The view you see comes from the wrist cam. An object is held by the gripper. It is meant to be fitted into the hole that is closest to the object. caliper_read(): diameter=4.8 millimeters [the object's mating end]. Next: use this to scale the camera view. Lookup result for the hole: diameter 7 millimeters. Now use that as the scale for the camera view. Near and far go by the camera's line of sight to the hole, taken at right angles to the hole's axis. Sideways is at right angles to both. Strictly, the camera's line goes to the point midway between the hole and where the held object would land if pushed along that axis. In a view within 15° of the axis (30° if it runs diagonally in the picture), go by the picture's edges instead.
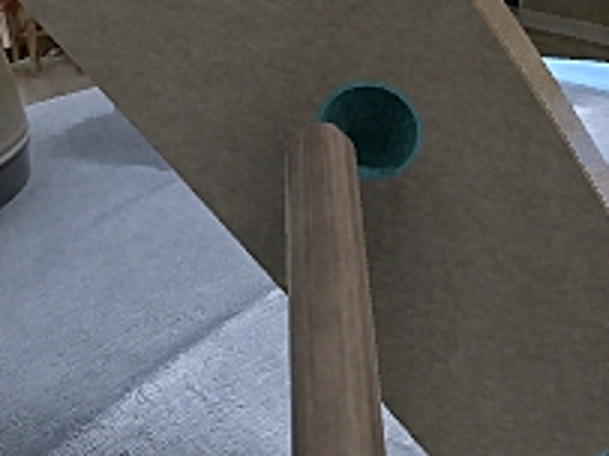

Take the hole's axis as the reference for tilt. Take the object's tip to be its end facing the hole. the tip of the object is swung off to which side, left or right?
left

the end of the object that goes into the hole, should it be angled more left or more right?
right

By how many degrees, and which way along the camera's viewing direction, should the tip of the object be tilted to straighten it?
17° away from the camera

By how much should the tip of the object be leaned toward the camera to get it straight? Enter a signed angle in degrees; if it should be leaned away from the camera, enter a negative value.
-17°

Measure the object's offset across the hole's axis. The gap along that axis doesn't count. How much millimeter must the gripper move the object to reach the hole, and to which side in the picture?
2.9 mm to the right
